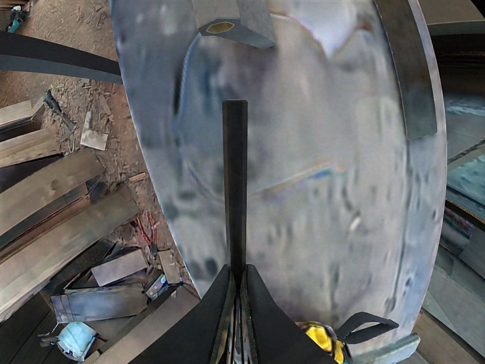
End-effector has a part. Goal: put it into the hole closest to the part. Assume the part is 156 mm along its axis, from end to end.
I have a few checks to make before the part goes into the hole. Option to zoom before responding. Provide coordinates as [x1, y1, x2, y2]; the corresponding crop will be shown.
[100, 0, 370, 270]
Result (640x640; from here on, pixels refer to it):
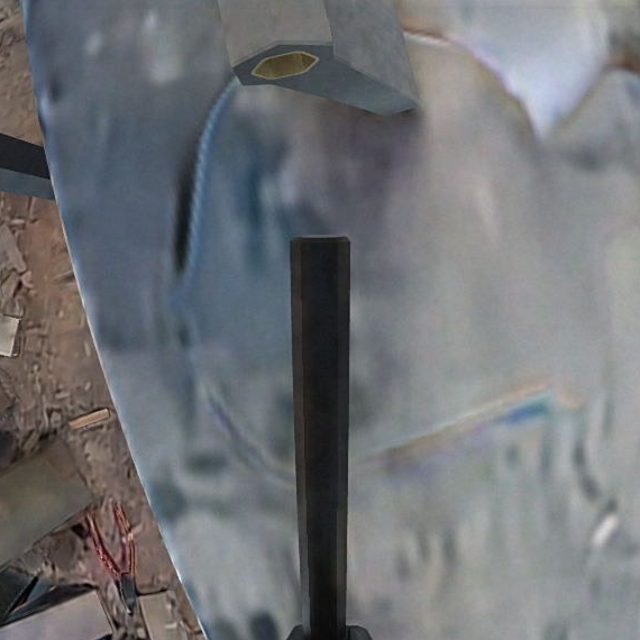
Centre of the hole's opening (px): (285, 65)
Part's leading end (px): (320, 236)
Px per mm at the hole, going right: 7.5
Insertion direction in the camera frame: [-0.20, -0.94, -0.28]
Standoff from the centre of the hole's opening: 25.1 mm
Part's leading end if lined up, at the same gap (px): (321, 238)
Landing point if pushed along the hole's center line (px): (281, 52)
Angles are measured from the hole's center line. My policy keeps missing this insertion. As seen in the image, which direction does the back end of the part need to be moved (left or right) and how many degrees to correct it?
Right, 11 degrees
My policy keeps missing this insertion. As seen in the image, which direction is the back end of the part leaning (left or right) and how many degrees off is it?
Left, 11 degrees
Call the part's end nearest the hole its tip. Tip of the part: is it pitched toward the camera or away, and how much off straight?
Toward, 8°
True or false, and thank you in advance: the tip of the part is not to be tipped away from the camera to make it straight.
False
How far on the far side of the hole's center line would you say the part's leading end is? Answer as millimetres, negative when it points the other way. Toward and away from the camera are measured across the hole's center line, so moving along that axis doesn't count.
-5.0
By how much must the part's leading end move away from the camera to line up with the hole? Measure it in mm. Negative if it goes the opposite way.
+5.0
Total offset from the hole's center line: 5.0 mm
